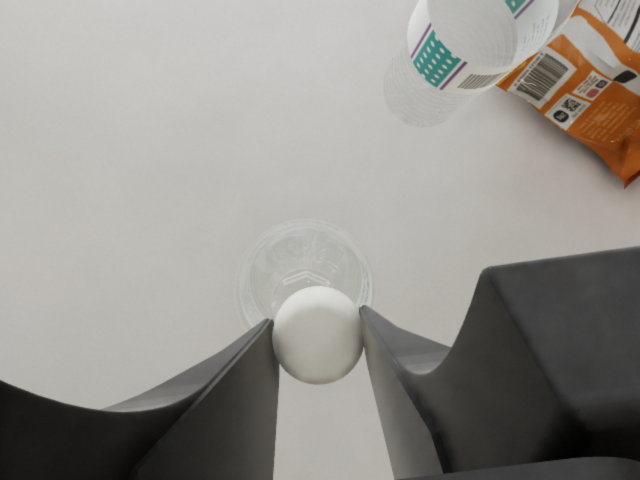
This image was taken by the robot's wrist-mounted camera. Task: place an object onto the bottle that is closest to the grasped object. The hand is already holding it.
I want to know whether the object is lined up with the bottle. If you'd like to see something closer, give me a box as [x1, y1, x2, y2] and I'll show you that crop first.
[230, 240, 390, 400]
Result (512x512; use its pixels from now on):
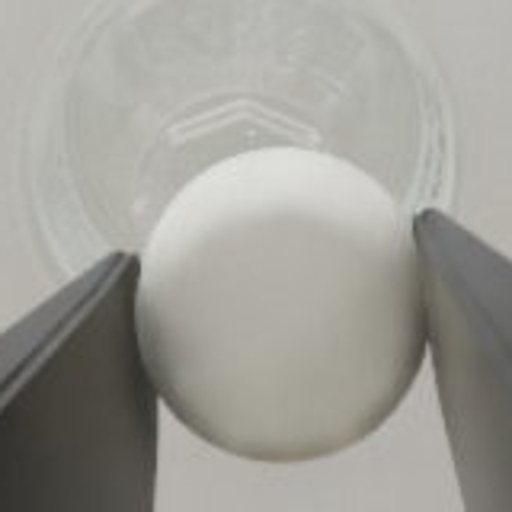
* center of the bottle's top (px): (242, 214)
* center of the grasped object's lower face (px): (283, 286)
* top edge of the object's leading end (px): (283, 147)
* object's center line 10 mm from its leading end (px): (281, 319)
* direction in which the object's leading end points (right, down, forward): [0.02, -0.10, 0.99]
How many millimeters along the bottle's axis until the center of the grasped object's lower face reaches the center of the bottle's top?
Unclear from nearly end-on: probably 0 to 13 mm. A look from the side would help.
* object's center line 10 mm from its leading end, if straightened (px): (286, 310)
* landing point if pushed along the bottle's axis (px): (281, 269)
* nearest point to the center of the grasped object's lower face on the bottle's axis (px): (241, 228)
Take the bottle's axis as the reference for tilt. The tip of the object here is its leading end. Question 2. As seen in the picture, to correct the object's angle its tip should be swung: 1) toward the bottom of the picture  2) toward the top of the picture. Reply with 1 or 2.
1
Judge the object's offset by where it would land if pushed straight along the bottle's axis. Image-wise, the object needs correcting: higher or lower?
Higher
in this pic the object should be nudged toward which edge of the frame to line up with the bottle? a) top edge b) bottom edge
a
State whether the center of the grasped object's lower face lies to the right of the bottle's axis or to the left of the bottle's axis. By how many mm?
right, 4.2 mm
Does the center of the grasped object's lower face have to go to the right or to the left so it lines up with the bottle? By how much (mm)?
left, 4.2 mm
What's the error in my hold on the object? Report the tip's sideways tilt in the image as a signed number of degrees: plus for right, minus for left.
2°
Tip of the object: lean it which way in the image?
Left
